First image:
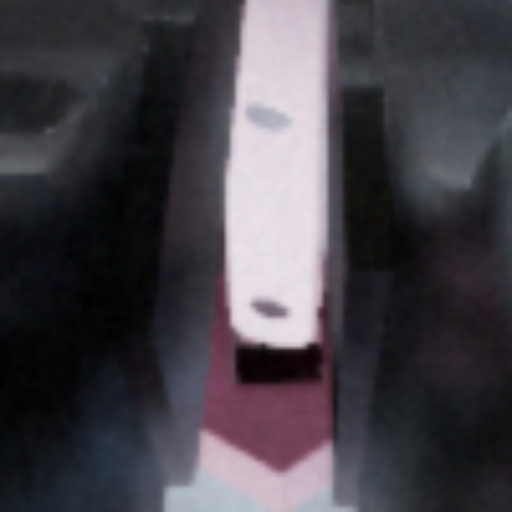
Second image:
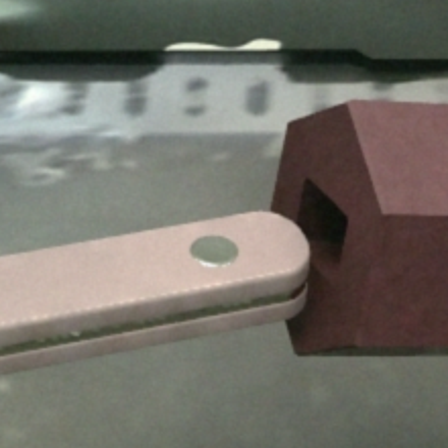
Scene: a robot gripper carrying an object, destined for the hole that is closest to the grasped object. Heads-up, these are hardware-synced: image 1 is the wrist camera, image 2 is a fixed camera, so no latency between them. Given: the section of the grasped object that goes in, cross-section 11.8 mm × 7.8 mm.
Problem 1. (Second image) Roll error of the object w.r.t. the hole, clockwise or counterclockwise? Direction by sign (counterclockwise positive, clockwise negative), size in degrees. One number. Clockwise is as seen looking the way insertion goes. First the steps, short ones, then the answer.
Across its leading end, its midline runs from (301, 284) to (307, 234)
Matched to the hole, that would run from (304, 289) to (304, 229)
So it's rolled about 15° clockwise
Answer: -15
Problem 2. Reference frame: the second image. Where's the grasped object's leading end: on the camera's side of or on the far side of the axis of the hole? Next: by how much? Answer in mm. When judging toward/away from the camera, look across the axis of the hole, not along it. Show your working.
The second image: leading end at (304, 259), hole at (319, 230)
The first image: leading end at (276, 321), hole at (278, 350)
Let g be the gap along the axis, d the offset away from the second image's camera, and s the offset downward in the second image
s ≈ 3.4 mm
In the second image it looks 1.8 mm out along the axis: 0.9 g + 0.43 d = 1.8
In the first image it looks 0.0 mm across the axis (right is positive): 0.93 d - 0.38 s = 0.0
Solving: g = 1.3 mm, d = 1.4 mm
Answer: 1.4 mm to the far side
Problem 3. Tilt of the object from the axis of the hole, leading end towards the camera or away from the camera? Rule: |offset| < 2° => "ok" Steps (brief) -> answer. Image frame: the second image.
If it were straight, the object would be seen about 65° from end-on
It's seen about 71° from end-on
Its rear end leans 71 - 65 = 6° away from the camera, so its leading end points towards the camera
Answer: Towards
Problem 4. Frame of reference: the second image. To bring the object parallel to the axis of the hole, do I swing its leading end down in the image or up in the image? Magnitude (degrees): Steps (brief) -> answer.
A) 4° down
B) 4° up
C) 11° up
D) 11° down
Leading end at (304, 259)
30 mm back along its center line: (56, 304)
If it were straight, that would be at (60, 255)
The difference has a component of 49.0 px down in the image
At about 8.95 px/mm, that's 49.0 / 8.95 = 5.5 mm
Its rear end leans asin(5.5 / 30) = 11° that way, so its leading end points up in the image
Answer: D
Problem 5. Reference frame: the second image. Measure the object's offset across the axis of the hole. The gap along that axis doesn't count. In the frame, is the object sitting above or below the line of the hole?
Below
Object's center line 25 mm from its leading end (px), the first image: (276, 231)
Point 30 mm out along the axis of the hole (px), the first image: (275, 292)
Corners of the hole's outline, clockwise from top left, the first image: (232, 320), (321, 317), (324, 381), (233, 385)
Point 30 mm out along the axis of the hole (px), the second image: (76, 225)
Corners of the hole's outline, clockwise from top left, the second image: (305, 174), (349, 217), (334, 287), (292, 242)
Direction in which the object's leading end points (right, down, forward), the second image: [0.93, -0.17, 0.33]
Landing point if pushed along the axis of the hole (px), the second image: (314, 259)
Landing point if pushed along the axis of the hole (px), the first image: (277, 323)
